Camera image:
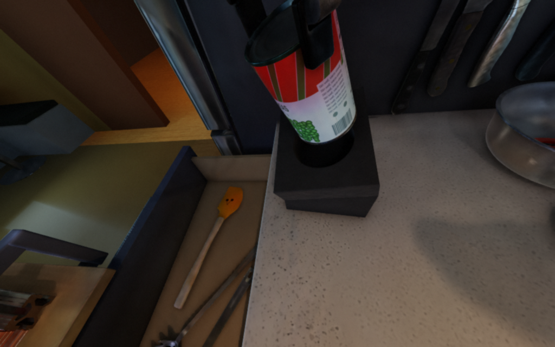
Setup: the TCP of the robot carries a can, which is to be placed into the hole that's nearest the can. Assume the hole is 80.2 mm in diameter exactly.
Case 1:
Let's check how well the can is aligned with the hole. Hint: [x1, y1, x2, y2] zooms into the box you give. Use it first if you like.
[210, 0, 440, 230]
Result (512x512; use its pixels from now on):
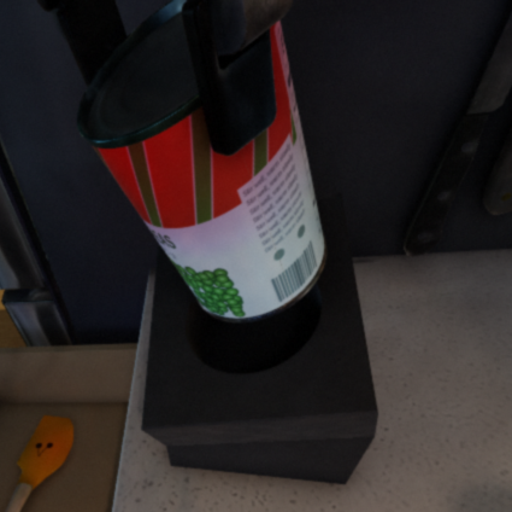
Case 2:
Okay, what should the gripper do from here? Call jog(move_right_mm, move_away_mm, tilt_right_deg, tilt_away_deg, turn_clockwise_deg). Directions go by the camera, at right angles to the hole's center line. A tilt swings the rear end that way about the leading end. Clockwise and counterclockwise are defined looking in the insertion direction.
jog(-12.3, -16.0, 4, -2, 0)
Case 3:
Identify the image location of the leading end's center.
[254, 265]
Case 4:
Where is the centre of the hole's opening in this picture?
[248, 312]
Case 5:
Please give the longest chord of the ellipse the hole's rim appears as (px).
142 px
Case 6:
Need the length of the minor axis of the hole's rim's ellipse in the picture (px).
110 px
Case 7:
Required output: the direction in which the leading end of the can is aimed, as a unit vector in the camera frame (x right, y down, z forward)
[0.49, 0.40, 0.78]
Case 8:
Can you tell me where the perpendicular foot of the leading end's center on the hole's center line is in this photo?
[241, 295]
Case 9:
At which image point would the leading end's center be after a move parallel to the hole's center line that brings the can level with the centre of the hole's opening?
[261, 284]
